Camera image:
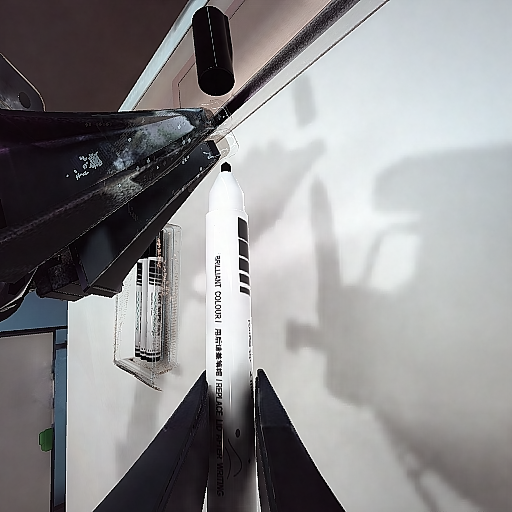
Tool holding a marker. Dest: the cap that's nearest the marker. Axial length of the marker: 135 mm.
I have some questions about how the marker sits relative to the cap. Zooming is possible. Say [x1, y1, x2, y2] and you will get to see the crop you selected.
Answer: [70, 40, 300, 270]
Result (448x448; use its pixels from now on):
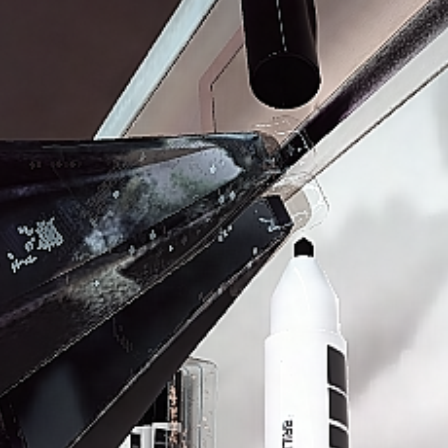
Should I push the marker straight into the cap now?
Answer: No. Swing the marker's tail end 5° to the right, pivoting on its leading end. Shift the marker 2.1 mm nearer to the camera. Then slide it straight in.
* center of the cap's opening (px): (285, 82)
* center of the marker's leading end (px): (303, 236)
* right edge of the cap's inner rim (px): (317, 80)
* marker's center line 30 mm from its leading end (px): (306, 378)
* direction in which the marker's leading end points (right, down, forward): [-0.04, -0.97, 0.23]
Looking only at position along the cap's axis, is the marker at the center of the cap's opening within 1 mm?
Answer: no
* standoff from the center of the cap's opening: 35.2 mm
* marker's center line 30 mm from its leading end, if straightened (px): (320, 377)
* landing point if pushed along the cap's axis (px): (285, 90)
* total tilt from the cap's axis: 5°
